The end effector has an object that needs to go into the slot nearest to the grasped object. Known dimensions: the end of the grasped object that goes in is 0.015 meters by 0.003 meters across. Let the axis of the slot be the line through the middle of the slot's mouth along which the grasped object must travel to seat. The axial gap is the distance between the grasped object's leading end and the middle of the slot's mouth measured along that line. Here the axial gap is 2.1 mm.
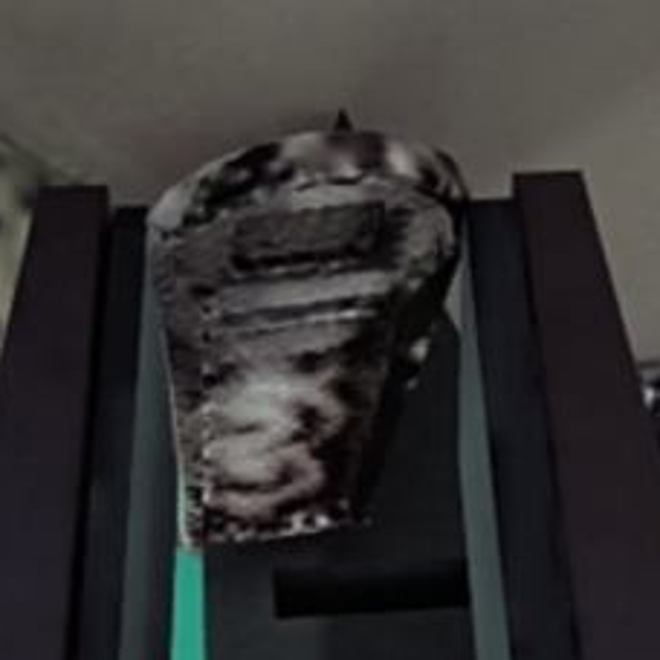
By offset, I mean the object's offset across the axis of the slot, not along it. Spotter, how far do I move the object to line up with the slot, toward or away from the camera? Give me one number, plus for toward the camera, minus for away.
+5.3 mm

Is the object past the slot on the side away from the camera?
Yes

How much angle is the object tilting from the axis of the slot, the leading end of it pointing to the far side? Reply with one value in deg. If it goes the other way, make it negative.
12

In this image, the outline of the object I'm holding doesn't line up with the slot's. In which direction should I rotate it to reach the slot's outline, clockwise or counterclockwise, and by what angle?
Clockwise, 8°.

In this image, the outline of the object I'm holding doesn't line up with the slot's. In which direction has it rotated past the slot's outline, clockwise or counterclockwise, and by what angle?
Counterclockwise, 8°.

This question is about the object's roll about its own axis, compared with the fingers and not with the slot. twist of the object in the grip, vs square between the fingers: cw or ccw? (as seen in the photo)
ccw

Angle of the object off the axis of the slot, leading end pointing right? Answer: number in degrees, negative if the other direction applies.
-5

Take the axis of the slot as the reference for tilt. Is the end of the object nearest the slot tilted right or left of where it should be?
left

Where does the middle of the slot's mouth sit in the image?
(379, 587)

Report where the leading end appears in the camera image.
(274, 520)

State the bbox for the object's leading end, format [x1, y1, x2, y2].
[177, 488, 370, 553]

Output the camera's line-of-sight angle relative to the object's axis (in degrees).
21

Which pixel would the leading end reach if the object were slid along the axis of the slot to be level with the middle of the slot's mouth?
(275, 535)

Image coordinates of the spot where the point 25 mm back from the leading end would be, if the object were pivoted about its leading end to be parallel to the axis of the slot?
(254, 319)
